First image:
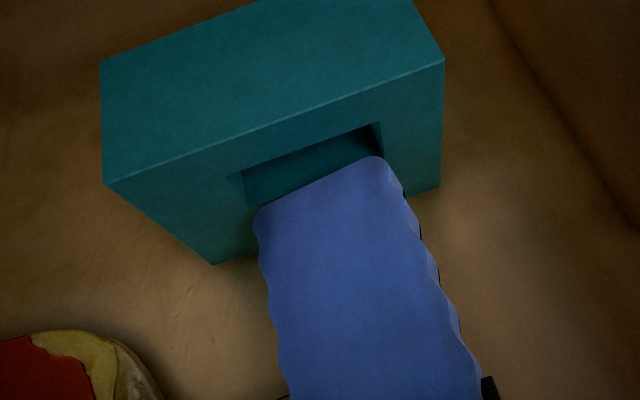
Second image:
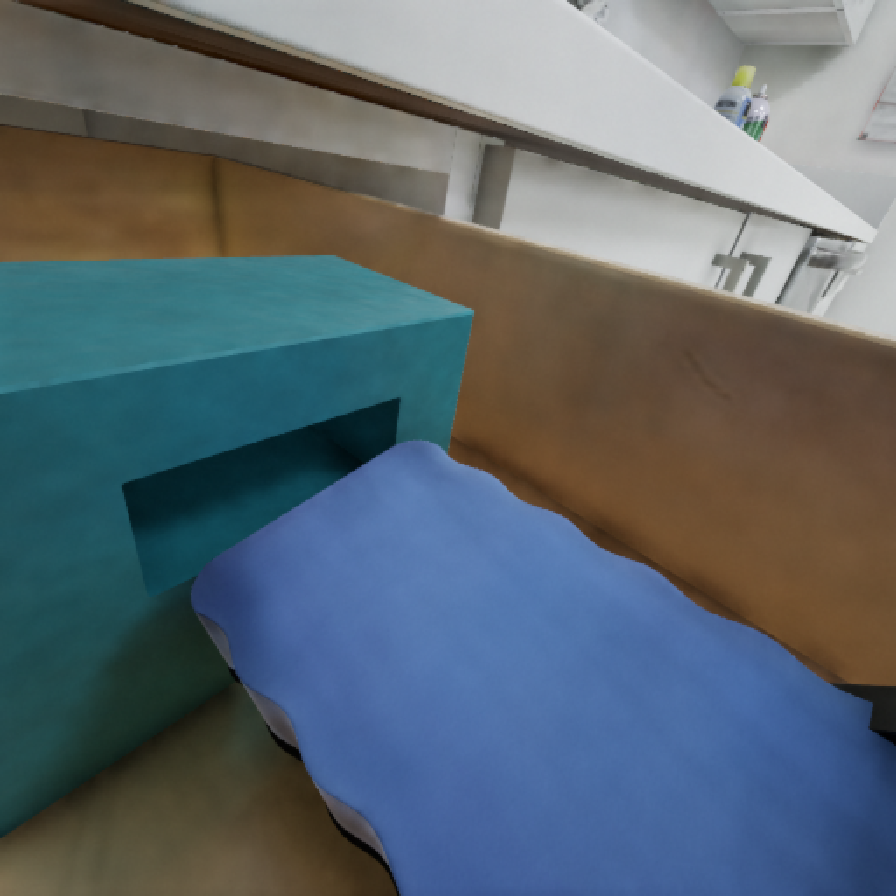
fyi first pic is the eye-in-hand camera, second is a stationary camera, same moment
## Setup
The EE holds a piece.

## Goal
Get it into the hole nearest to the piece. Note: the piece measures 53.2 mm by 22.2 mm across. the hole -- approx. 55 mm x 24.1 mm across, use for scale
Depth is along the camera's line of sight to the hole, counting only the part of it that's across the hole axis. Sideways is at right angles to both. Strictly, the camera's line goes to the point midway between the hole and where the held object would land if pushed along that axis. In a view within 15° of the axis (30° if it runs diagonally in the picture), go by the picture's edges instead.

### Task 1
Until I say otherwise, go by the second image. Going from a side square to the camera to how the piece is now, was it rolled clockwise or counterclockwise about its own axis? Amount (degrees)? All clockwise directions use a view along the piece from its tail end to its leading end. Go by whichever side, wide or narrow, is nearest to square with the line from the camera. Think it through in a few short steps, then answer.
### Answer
Across its leading end, its midline runs from (213, 606) to (403, 476)
Square to the camera, that would run from (235, 625) to (396, 451)
So it's rolled about 21° clockwise
So: clockwise, 21°

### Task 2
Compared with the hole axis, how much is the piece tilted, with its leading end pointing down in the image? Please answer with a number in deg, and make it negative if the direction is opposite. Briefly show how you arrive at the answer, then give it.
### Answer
Leading end at (321, 532)
50 mm back along its center line: (528, 714)
If it were straight, that would be at (527, 718)
The difference has a component of 3.9 px up in the image
At about 7.31 px/mm, that's 3.9 / 7.31 = 0.5 mm
Its tail end leans asin(0.5 / 50) = 1° that way, so its leading end points down in the image
So: 1

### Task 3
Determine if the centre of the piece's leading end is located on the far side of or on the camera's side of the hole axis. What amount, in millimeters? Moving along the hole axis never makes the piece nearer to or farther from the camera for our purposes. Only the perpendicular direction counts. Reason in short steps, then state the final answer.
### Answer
The second image: leading end at (321, 532), hole at (292, 483)
The first image: leading end at (324, 194), hole at (308, 167)
Let g be the gap along the axis, d the offset away from the second image's camera, and s the offset downward in the second image
s ≈ 3.2 mm
In the second image it looks 10.9 mm out along the axis: 0.73 g + 0.68 d - 0.02 s = 10.9
In the first image it looks 2.4 mm across the axis (right is positive): 0.61 d - 0.79 s = 2.4
Solving: g = 7.5 mm, d = 8.1 mm
So: far side, 8.1 mm

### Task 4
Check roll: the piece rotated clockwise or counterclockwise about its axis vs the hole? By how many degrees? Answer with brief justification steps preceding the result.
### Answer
Across its leading end, its midline runs from (213, 606) to (403, 476)
Matched to the hole, that would run from (207, 590) to (403, 491)
So it's rolled about 11° counterclockwise
So: counterclockwise, 11°
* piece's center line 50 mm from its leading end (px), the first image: (365, 326)
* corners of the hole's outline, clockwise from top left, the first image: (223, 176), (379, 120), (385, 159), (248, 207)
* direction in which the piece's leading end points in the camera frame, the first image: [-0.25, -0.82, 0.51]
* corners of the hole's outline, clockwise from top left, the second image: (118, 485), (400, 396), (390, 483), (149, 598)
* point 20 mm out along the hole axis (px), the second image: (357, 539)
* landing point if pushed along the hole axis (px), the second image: (300, 513)
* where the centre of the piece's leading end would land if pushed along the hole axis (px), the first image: (318, 177)

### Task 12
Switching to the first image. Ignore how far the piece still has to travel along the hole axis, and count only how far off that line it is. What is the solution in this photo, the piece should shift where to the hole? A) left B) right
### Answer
A
